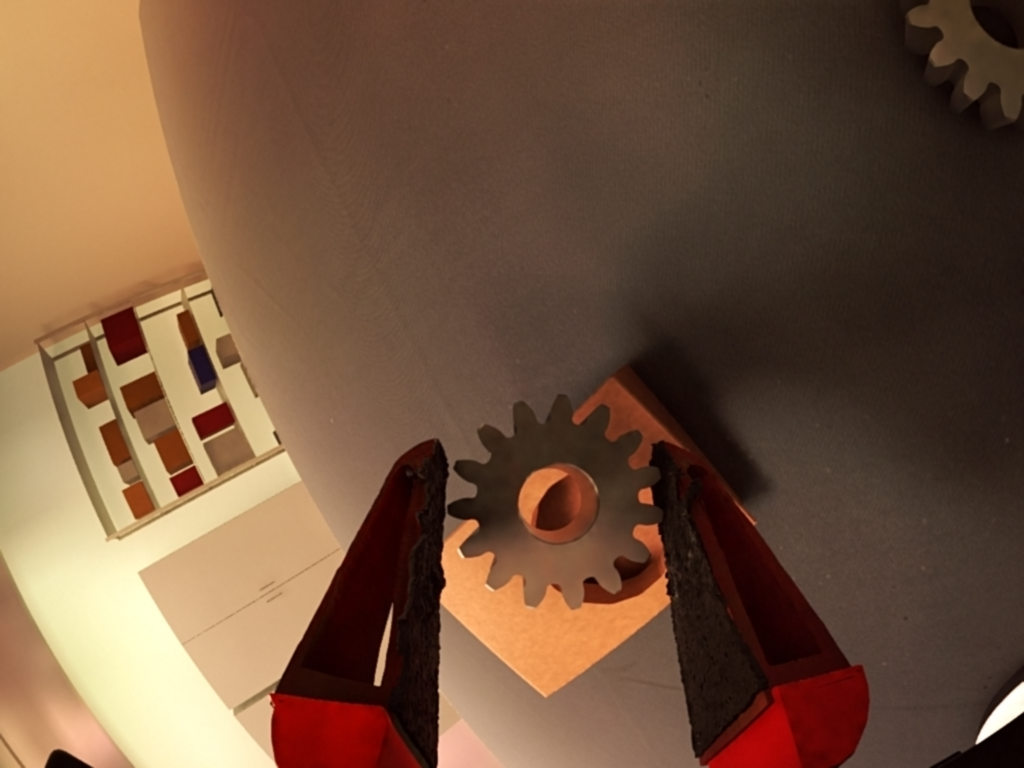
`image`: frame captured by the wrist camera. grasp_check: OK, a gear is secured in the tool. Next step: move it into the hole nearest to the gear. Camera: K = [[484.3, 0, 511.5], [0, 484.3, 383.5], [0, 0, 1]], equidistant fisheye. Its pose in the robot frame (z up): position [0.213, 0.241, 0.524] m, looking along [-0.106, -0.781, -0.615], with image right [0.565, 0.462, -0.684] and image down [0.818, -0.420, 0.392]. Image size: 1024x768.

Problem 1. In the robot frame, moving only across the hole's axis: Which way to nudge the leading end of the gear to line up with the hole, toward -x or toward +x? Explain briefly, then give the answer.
Move to the right ≈ 15.7 mm, along [0.70, 0.52, -0.49]
Move further from the camera ≈ 14.2 mm, along [0.72, -0.51, 0.48]
x: 15.7 × 0.7 + 14.2 × 0.72 = 21.2 mm
=> +x
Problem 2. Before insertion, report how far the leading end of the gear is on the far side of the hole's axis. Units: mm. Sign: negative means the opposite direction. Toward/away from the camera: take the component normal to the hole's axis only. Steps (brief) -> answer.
Leading end at x=549, y=499, hole at x=602, y=538
Gap along the axis ≈ 21.7 mm
Pushed straight in, it lands at x=558, y=481
Its miss has a component of 47.6 px nearer to the camera
Scale that way ≈ 3.35 px/mm
Offset = 47.6 / 3.35 = 14.2 mm
=> -14.2
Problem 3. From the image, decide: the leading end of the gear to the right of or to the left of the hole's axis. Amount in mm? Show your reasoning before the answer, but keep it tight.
Leading end at x=549, y=499, hole at x=602, y=538
Gap along the axis ≈ 21.7 mm
Pushed straight in, it lands at x=558, y=481
Its miss has a component of 54.7 px to the left
Scale that way ≈ 3.48 px/mm
Offset = 54.7 / 3.48 = 15.7 mm
=> 15.7 mm left
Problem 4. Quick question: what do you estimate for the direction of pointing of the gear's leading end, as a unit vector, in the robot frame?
[0.07, -0.85, -0.53]
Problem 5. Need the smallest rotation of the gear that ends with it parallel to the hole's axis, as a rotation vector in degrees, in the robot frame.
[15, 3, -3]
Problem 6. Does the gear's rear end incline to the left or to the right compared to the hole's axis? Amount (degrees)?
8 degrees right
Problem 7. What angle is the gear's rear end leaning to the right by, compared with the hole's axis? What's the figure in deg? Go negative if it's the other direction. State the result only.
8
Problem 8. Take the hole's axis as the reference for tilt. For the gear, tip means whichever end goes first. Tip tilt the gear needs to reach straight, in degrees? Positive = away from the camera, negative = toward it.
-14°
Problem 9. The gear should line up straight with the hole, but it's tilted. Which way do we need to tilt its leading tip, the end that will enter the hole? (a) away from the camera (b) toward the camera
b
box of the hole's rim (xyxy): [528, 466, 675, 604]
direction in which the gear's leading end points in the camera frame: [0.01, 0.21, 0.98]
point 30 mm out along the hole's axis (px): x=601, y=578
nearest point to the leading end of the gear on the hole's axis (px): x=601, y=565
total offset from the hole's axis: 21.2 mm
